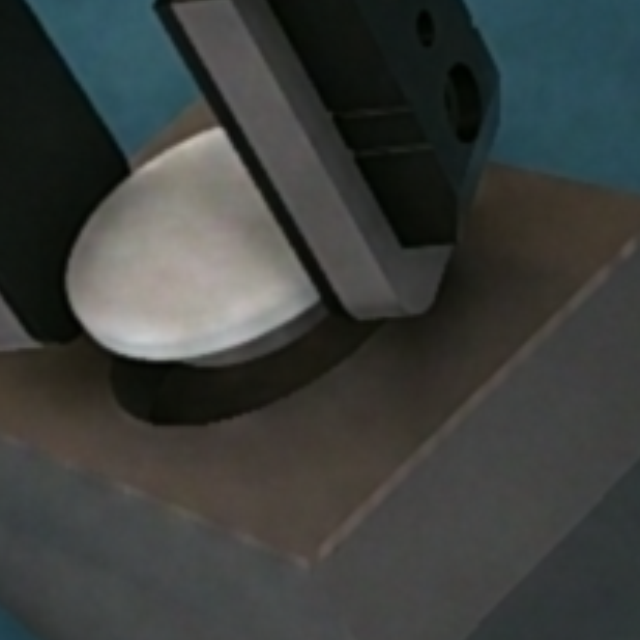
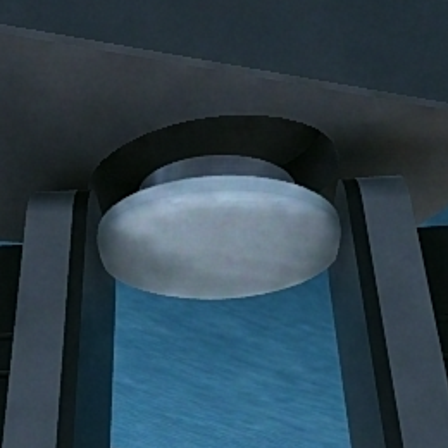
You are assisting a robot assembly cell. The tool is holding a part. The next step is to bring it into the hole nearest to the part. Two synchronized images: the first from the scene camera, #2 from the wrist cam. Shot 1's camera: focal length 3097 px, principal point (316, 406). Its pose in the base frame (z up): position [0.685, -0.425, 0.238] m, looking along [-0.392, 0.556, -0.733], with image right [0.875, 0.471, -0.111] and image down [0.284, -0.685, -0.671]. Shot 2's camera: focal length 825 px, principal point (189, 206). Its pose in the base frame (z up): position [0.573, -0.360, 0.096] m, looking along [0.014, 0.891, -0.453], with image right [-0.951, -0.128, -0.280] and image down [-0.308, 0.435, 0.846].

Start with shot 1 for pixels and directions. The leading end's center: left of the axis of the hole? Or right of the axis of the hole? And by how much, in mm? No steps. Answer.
0.0 mm
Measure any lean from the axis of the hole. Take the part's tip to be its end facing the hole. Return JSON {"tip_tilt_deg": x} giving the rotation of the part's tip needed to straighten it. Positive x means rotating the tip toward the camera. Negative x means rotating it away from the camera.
{"tip_tilt_deg": 4}
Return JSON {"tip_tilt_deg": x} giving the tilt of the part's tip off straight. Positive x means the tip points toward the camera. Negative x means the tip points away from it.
{"tip_tilt_deg": -4}
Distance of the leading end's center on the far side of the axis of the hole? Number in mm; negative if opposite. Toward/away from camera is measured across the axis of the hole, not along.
0.1
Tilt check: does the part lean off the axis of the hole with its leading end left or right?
left
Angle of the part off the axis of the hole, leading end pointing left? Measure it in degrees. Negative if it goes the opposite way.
3
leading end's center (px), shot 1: (255, 290)
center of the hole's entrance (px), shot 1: (265, 305)
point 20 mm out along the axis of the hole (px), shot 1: (156, 127)
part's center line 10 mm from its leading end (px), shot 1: (209, 203)
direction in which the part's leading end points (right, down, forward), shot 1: [0.38, 0.72, 0.58]
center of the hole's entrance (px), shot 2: (214, 182)
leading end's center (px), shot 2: (216, 194)
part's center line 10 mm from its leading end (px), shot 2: (220, 270)
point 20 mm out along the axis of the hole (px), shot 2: (237, 338)
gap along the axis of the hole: 1.7 mm
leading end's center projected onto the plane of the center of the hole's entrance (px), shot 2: (214, 182)
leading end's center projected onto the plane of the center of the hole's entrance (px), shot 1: (264, 304)
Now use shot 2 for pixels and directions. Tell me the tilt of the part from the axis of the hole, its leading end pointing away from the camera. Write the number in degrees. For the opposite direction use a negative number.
2
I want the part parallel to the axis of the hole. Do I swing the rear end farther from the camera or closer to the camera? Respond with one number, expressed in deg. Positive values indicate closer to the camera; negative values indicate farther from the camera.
-2
